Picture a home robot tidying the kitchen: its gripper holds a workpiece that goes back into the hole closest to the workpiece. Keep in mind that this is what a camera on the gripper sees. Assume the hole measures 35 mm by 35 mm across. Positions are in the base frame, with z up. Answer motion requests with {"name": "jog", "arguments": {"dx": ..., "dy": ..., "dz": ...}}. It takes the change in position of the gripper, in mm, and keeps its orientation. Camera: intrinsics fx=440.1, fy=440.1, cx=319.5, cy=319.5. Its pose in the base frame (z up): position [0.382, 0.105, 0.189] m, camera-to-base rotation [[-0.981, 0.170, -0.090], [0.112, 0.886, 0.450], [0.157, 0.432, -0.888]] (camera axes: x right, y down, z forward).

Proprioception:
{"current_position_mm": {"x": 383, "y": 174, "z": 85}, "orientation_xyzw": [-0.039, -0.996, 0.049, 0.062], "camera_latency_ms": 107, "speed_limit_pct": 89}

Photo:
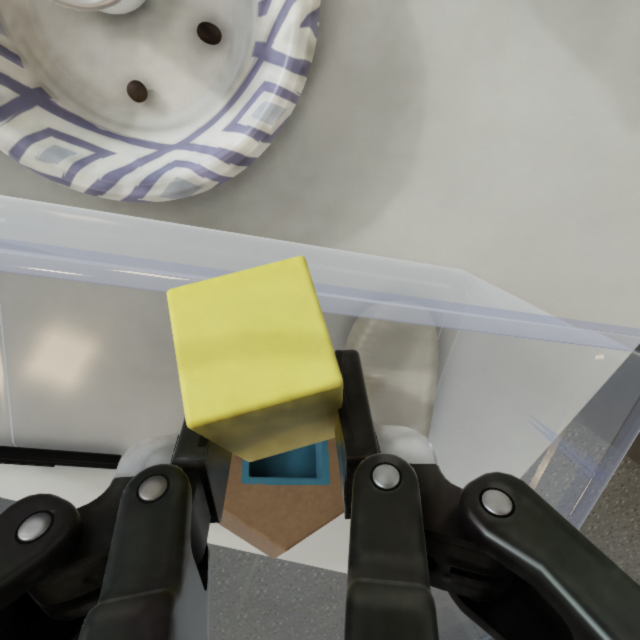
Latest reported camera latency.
107 ms
